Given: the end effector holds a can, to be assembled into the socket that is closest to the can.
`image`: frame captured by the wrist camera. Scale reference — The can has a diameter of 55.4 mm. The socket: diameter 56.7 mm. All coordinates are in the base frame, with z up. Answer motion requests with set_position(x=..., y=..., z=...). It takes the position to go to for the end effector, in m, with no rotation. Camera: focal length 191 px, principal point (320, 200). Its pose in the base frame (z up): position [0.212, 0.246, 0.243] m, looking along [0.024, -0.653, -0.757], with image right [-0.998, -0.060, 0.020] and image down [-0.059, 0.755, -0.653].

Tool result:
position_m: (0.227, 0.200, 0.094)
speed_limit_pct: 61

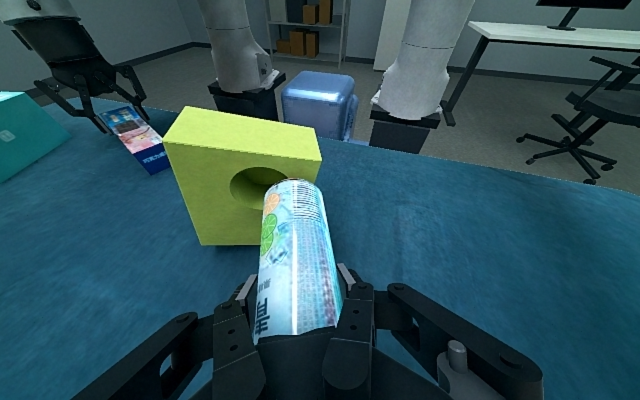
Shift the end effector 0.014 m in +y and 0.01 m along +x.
set_position(x=0.237, y=0.214, z=0.094)
